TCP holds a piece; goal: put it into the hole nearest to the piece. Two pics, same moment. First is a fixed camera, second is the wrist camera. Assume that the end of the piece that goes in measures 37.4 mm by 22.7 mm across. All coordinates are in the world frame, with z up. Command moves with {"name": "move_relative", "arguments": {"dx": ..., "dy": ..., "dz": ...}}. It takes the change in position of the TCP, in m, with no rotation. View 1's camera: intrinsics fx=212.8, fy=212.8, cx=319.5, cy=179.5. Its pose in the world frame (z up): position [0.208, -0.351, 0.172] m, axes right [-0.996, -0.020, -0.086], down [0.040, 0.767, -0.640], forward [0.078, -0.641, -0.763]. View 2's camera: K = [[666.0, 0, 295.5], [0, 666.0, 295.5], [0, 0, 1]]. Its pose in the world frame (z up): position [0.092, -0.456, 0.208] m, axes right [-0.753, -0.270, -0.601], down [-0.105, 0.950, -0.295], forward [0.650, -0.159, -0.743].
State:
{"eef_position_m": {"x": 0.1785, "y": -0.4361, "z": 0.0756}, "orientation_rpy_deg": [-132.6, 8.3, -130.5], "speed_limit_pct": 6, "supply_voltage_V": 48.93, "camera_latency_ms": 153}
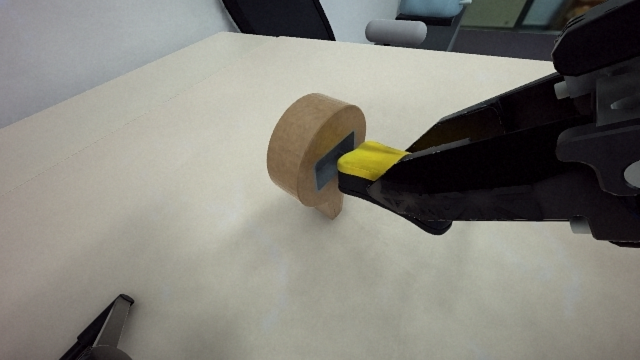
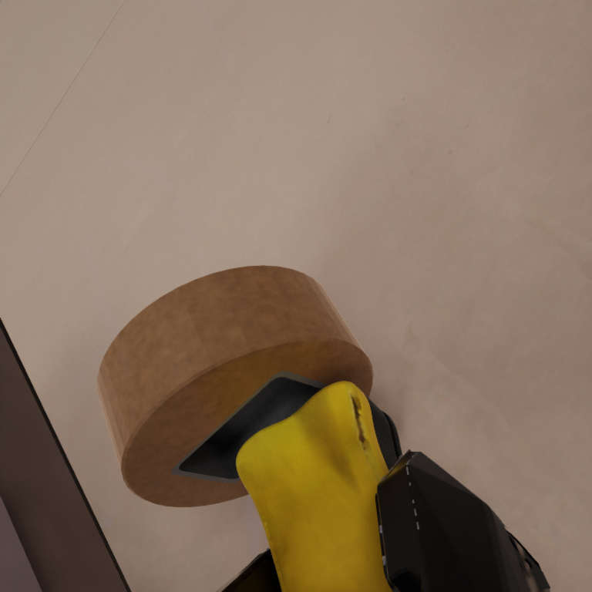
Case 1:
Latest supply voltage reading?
48.93 V
